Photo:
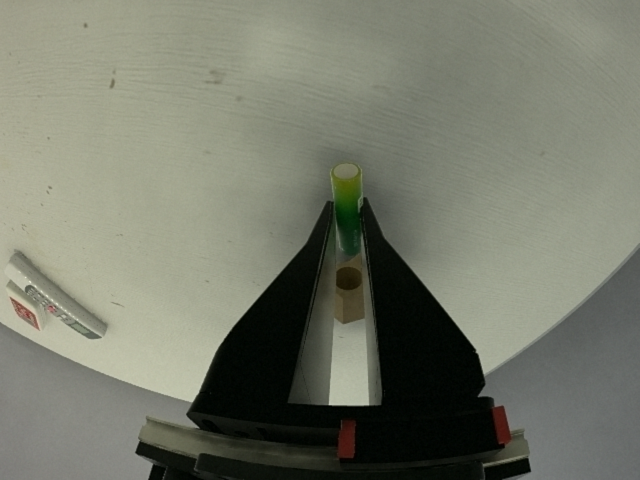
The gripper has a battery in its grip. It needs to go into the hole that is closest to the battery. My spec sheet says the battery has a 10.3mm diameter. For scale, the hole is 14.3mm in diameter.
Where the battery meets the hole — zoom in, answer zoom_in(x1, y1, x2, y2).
zoom_in(280, 150, 430, 300)
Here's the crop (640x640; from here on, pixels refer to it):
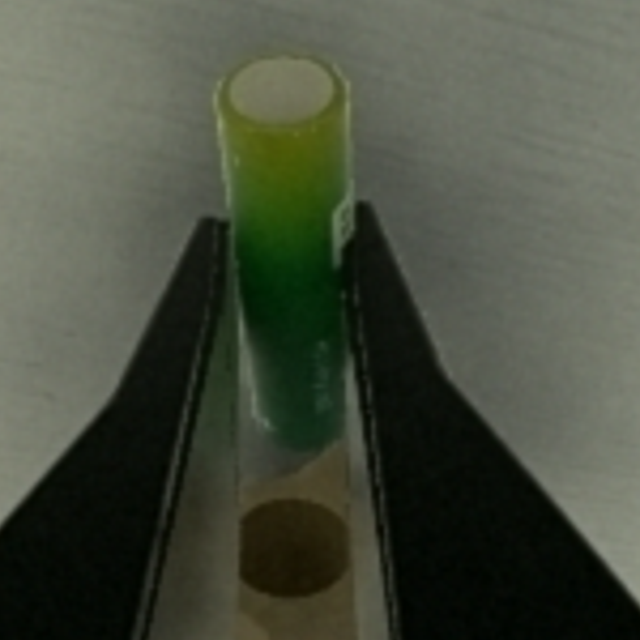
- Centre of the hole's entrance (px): [290, 546]
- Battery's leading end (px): [305, 418]
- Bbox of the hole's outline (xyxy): [227, 498, 353, 598]
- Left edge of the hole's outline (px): [226, 545]
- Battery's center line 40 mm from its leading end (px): [284, 131]
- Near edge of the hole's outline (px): [289, 598]
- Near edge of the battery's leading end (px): [305, 459]
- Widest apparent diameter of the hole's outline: 127 px
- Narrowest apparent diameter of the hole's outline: 100 px
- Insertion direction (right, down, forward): [0.06, 0.71, 0.70]
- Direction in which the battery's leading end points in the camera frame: [0.12, 0.59, 0.80]
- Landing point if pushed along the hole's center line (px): [303, 535]
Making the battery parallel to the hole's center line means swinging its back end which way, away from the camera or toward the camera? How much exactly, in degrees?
Away, 9°
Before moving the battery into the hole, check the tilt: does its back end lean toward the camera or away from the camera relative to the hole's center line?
Toward
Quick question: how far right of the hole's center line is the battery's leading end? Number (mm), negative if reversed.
1.4
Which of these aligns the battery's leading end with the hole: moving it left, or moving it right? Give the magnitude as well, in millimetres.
Left, 1.4 mm
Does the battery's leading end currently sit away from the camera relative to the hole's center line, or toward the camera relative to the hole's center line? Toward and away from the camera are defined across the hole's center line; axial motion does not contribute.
Away
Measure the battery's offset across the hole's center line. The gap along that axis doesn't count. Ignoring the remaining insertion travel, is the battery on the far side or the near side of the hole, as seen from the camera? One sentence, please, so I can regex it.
It is on the far side.
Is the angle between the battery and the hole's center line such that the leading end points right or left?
Right
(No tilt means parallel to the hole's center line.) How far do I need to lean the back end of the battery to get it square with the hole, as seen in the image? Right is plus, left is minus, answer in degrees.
3°
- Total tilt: 10°
